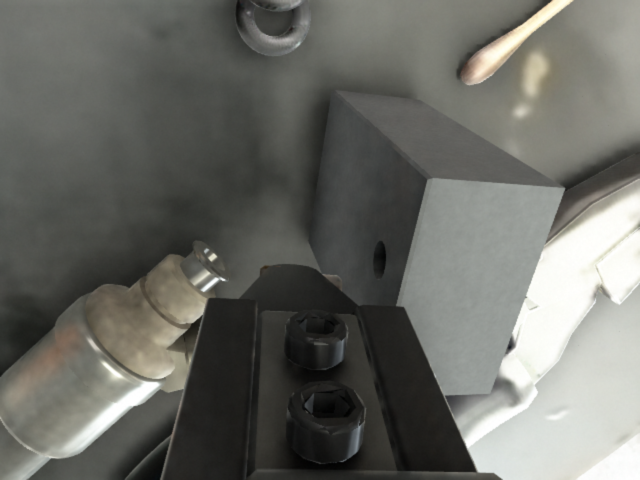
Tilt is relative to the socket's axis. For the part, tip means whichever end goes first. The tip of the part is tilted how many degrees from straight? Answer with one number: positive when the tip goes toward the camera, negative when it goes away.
+12°
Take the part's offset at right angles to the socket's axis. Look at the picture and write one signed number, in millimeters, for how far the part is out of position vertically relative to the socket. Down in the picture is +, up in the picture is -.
+4 mm
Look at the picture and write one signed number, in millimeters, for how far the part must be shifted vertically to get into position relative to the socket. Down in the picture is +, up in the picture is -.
-4 mm
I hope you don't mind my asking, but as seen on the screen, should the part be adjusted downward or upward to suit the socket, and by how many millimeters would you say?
Upward, 4 mm
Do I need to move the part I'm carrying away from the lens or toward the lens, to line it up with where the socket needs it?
I need to move it toward the lens.
